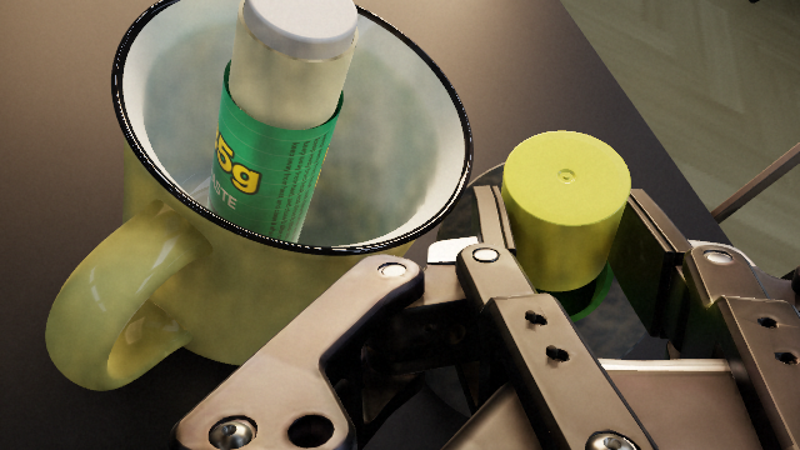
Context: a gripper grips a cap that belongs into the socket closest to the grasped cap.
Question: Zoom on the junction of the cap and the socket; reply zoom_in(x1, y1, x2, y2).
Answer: zoom_in(400, 130, 670, 400)
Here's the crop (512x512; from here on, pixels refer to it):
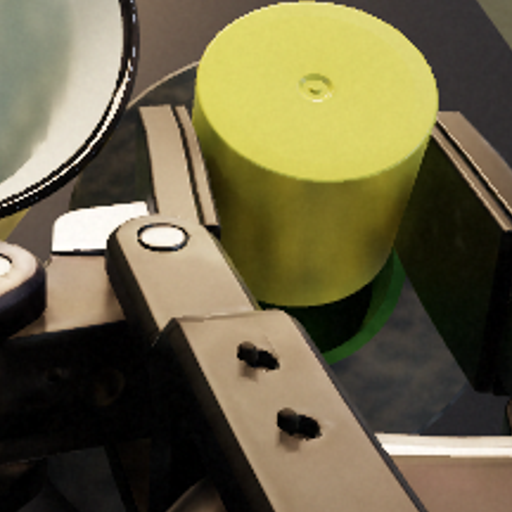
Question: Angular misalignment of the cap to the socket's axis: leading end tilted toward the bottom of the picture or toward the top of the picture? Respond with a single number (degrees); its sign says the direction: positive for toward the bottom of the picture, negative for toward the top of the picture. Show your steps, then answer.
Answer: Leading end at (287, 216)
20 mm back along its center line: (305, 131)
If it were straight, that would be at (304, 178)
The difference has a component of 49.3 px toward the top of the picture
At about 7.34 px/mm, that's 49.3 / 7.34 = 6.7 mm
Its rear end leans asin(6.7 / 20) = 20° that way, so its leading end points toward the bottom of the picture
Final answer: 20
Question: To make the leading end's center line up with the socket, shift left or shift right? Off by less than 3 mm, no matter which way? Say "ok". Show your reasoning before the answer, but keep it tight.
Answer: Leading end at (287, 216), socket at (280, 249)
Gap along the axis ≈ 10.7 mm
Pushed straight in, it lands at (279, 234)
Its miss has a component of 0.2 px left
Scale that way ≈ 6.67 px/mm
Offset = 0.2 / 6.67 = 0.0 mm
Final answer: ok
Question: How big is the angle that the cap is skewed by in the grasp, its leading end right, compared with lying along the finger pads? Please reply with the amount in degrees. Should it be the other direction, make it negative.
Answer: 2
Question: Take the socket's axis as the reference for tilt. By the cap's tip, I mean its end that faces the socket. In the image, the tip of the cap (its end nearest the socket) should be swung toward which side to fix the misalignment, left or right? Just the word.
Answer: right
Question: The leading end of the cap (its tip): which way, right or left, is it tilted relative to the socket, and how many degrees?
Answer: Left, 2°
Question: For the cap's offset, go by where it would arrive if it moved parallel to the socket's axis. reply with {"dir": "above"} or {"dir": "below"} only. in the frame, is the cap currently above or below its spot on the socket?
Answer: {"dir": "above"}
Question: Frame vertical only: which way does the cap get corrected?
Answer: Toward the bottom
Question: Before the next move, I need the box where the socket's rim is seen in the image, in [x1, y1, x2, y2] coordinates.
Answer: [169, 144, 394, 359]
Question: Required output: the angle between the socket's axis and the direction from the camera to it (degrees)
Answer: 14°
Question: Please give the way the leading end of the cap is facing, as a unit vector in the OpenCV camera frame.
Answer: [0.06, 0.58, 0.81]
